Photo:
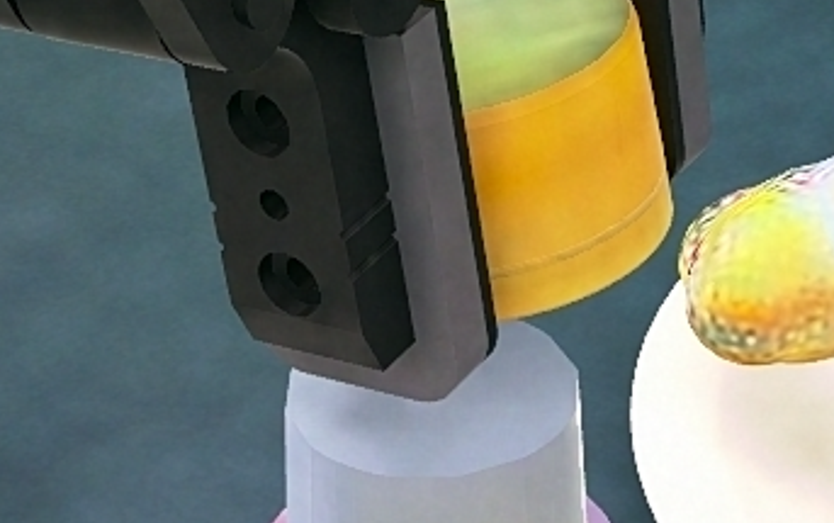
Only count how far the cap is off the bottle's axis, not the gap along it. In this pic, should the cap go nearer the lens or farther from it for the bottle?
Nearer
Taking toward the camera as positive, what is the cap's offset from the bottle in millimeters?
-11.0 mm
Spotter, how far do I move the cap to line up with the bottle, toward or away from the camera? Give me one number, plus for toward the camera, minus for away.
+11.0 mm
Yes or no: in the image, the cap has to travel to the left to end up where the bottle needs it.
Yes
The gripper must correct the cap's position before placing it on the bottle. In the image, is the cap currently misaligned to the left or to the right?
To the right
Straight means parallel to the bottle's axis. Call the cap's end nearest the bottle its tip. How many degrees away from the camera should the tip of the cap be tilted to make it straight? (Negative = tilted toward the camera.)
5.3°
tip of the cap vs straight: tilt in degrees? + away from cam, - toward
-5.3°
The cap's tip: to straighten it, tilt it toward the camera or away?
Away, by 5.3°.
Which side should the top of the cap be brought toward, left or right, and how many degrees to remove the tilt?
Right, 8.2°
